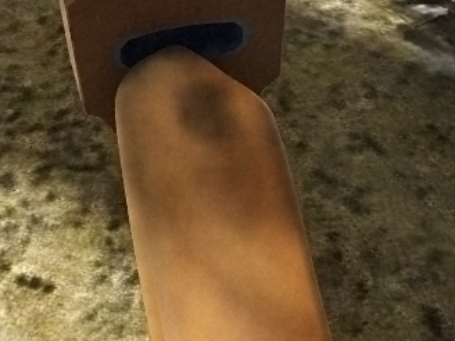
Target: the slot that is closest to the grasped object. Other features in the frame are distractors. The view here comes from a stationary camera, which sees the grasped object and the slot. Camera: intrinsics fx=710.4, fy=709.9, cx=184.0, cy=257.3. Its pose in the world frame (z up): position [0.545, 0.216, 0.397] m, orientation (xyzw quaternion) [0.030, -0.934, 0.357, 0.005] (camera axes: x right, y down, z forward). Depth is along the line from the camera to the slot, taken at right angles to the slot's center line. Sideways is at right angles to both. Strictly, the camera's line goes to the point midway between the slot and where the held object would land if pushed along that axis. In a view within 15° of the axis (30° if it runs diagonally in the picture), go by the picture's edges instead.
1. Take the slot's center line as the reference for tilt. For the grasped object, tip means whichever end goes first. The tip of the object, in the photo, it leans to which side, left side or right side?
right
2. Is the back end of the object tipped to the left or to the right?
left
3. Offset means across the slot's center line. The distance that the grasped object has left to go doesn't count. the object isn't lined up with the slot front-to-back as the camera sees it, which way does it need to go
forward, toward the camera
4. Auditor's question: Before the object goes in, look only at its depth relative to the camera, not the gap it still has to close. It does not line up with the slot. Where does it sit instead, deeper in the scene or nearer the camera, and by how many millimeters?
Deeper in the scene, 2.3 mm
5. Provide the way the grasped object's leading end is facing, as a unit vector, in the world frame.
[0.18, -0.98, -0.07]
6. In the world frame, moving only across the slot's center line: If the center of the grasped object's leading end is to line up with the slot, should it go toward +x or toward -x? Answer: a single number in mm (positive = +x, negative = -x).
-2.9
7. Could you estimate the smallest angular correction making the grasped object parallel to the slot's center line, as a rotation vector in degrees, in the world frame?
[-4, -1, 7]
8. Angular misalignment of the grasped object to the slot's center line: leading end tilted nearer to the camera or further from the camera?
Further
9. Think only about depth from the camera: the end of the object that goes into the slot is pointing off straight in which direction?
Away from the camera
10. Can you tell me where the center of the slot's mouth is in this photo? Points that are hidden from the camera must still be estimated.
(182, 45)
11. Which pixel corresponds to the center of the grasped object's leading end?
(171, 62)
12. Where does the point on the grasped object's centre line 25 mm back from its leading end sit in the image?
(184, 115)
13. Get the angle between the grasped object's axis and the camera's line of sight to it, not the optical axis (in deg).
29
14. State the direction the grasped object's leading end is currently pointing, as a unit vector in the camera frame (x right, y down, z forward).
[-0.13, -0.69, 0.71]
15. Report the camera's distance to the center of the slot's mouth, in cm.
18.9 cm
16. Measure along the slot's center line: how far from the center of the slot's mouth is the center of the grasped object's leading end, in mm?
1.3 mm
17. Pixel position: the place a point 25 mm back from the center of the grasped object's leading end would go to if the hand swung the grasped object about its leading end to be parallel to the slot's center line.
(197, 120)
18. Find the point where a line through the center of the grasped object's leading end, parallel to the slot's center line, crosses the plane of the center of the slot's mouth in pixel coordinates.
(170, 59)
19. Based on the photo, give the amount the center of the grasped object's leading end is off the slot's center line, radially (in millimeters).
4.9
